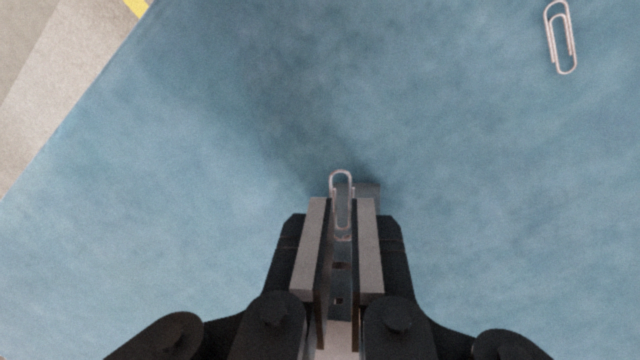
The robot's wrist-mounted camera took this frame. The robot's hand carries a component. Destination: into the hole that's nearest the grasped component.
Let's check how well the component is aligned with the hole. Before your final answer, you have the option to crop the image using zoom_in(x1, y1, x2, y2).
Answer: zoom_in(290, 160, 440, 310)
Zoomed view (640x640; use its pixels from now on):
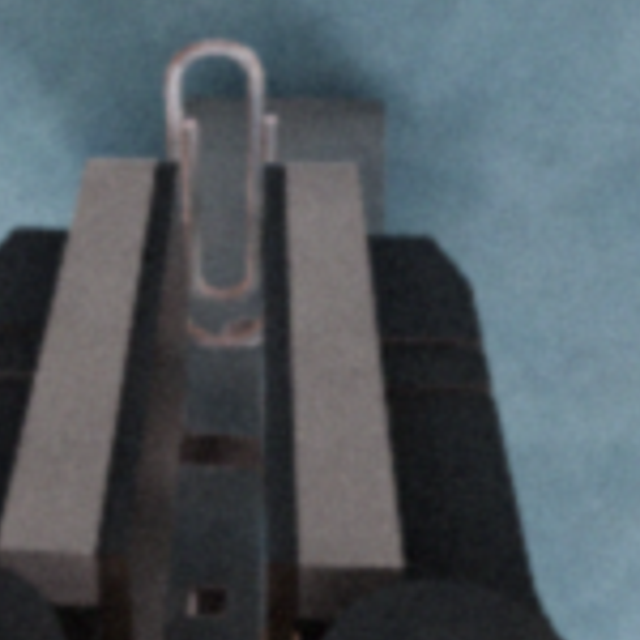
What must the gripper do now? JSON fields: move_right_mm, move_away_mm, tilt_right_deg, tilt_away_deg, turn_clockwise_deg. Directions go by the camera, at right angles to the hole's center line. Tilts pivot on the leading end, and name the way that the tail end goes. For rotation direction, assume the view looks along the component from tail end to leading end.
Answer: {"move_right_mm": -0.1, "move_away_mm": -0.7, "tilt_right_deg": -1, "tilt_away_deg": 2, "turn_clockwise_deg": 10}
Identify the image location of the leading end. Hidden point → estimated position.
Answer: (225, 347)
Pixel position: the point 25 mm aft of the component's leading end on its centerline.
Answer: (220, 80)
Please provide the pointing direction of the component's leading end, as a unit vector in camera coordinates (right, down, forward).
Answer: [0.05, 0.86, 0.51]
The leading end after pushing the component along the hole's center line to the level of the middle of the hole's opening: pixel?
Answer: (229, 445)
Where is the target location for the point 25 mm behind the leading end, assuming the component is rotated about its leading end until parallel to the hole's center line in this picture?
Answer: (214, 74)
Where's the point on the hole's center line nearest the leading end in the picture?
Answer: (225, 353)
